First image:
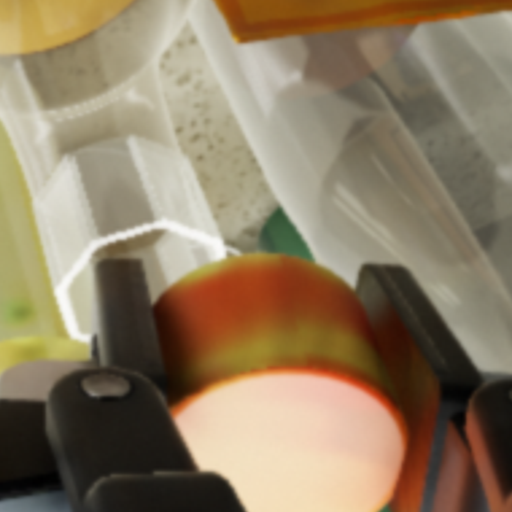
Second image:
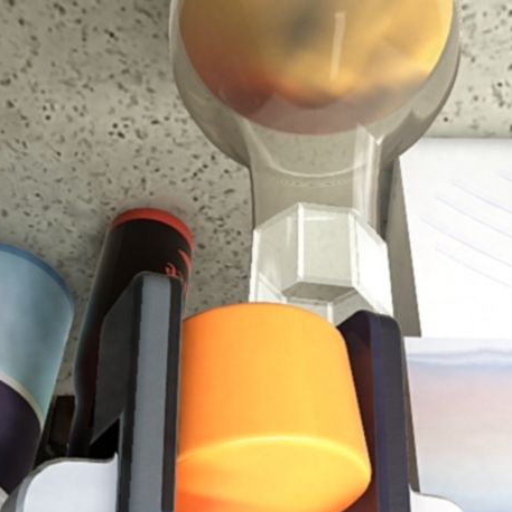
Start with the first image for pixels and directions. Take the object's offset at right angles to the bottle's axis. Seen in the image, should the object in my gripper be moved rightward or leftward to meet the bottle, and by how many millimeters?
Leftward, 11 mm
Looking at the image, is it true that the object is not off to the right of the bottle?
No
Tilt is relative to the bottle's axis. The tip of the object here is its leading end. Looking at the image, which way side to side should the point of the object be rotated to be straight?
Left
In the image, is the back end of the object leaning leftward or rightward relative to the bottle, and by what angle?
Leftward, 7.9°
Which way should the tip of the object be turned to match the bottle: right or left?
Left
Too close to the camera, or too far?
Too far.
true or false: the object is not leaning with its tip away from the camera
false
